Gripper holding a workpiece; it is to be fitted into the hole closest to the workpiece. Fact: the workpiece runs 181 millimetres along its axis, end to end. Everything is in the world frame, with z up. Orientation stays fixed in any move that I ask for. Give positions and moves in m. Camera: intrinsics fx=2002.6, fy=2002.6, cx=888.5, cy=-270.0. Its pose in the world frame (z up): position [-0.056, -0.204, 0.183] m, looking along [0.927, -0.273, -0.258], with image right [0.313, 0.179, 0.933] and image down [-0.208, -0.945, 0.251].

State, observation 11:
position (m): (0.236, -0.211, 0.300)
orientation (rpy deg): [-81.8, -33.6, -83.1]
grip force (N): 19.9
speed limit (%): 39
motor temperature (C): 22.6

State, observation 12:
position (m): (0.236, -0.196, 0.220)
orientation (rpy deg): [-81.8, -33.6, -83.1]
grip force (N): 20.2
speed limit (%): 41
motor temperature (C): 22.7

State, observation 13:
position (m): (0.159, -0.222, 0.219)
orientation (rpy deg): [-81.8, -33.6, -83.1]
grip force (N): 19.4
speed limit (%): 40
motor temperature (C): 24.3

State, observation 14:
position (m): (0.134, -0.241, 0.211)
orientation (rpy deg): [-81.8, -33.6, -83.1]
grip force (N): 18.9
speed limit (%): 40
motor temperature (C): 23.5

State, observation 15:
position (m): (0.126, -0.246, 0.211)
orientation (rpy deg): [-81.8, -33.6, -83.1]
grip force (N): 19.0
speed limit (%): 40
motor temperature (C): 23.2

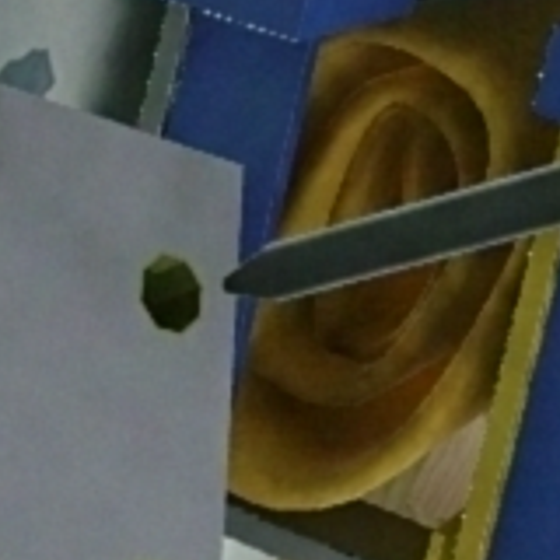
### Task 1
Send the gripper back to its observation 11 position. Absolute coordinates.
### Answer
(0.236, -0.211, 0.300)

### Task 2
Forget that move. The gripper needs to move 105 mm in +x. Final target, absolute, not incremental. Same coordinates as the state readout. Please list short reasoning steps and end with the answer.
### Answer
Now at (0.126, -0.246, 0.211)
Move by (0.105, 0.000, 0.000)
x: 0.126 + 0.105 = 0.231
y: -0.246 + 0.000 = -0.246
z: 0.211 + 0.000 = 0.211
Answer: (0.231, -0.246, 0.211)
